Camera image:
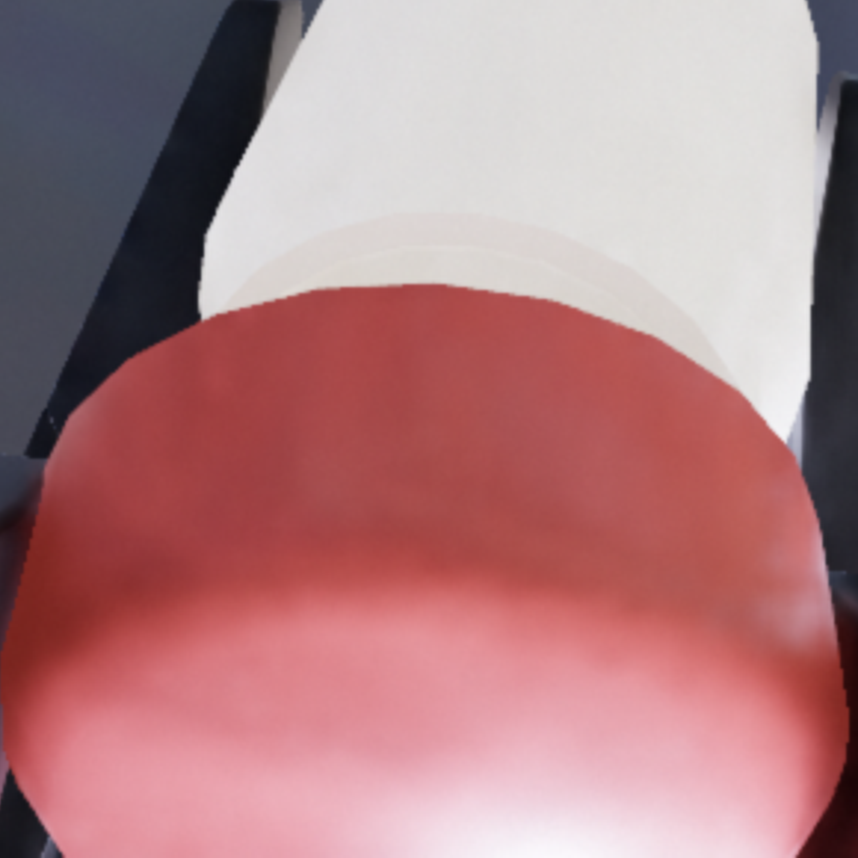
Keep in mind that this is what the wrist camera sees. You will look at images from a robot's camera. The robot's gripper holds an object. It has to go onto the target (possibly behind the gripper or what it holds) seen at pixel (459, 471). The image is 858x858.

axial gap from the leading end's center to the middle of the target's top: 0.92 cm
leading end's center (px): (420, 566)
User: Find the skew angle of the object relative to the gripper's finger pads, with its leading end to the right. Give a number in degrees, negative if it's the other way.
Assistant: -1
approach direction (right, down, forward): [0.22, -0.51, 0.83]
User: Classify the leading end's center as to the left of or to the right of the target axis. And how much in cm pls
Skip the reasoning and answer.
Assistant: left, 0.08 cm
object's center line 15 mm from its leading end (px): (408, 812)
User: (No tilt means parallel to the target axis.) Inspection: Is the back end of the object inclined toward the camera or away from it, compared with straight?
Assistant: The back end is inclined 11° away from the camera.
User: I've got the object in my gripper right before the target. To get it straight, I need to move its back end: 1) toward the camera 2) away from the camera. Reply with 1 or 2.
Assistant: 1
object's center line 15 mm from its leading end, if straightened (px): (366, 763)
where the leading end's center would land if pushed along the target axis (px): (446, 467)
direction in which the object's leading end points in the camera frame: [0.08, -0.70, 0.71]
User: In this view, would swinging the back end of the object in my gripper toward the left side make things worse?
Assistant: No
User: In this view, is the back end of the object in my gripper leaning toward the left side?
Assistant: No
